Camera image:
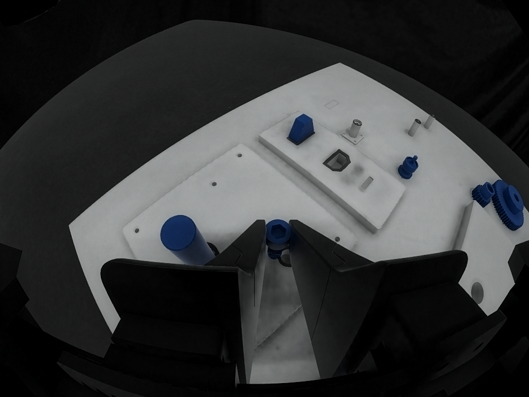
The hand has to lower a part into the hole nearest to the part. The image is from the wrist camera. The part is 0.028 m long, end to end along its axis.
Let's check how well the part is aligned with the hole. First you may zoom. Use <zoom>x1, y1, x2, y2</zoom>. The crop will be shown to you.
<zoom>210, 200, 310, 300</zoom>
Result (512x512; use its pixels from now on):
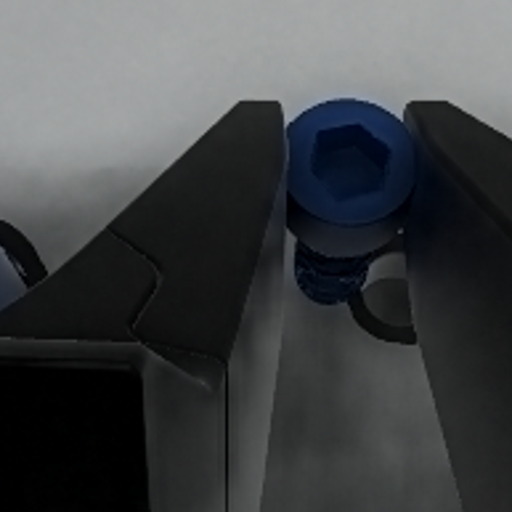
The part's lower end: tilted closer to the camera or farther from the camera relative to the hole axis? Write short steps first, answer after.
If it were straight, the part would be seen about 18° from end-on
It's seen about 21° from end-on
Its top leans 21 - 18 = 3° farther from the camera, so its lower end points closer to the camera
Final answer: closer
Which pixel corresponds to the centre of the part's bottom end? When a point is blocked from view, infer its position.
(330, 270)
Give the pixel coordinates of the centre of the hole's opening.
(401, 288)
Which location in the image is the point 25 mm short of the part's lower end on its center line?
(346, 174)
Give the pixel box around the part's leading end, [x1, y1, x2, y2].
[293, 236, 366, 304]
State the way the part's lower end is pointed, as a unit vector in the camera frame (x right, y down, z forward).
[-0.02, 0.56, 0.83]
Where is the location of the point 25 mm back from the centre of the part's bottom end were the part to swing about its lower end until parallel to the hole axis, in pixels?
(344, 186)
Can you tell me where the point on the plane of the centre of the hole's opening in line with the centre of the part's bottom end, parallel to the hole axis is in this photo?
(329, 271)
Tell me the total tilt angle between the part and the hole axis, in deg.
3 degrees
